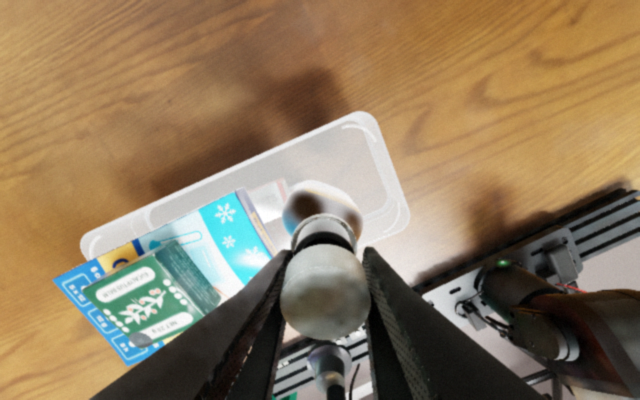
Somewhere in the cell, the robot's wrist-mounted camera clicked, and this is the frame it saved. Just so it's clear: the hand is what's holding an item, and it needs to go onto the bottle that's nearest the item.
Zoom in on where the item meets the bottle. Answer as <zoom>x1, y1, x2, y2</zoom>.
<zoom>230, 190, 390, 350</zoom>
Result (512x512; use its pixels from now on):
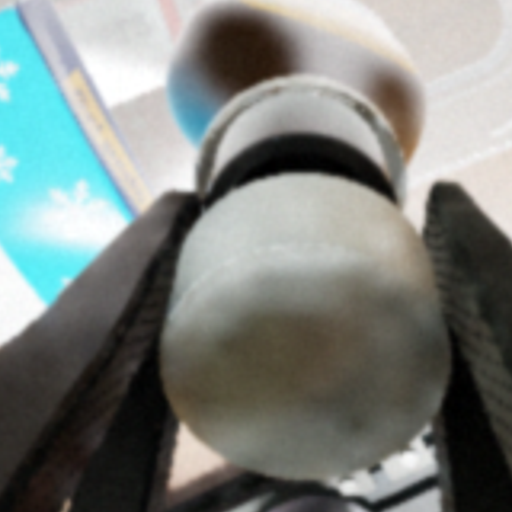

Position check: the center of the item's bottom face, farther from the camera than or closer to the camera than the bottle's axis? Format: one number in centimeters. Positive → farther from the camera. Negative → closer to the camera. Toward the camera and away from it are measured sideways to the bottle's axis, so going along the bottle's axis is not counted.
0.6

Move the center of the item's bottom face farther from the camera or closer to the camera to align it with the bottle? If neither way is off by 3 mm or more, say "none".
closer

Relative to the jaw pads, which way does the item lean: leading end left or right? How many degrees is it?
1° left

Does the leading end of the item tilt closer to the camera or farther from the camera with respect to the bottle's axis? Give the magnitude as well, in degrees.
6° closer
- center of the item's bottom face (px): (304, 286)
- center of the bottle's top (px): (301, 228)
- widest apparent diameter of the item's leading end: 256 px
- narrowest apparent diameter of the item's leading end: 216 px
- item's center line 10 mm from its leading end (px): (304, 346)
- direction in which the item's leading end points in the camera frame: [0.02, -0.31, 0.95]
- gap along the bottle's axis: 0.4 cm
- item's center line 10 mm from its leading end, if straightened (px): (306, 337)
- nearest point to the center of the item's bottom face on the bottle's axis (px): (301, 244)
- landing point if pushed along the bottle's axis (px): (303, 269)
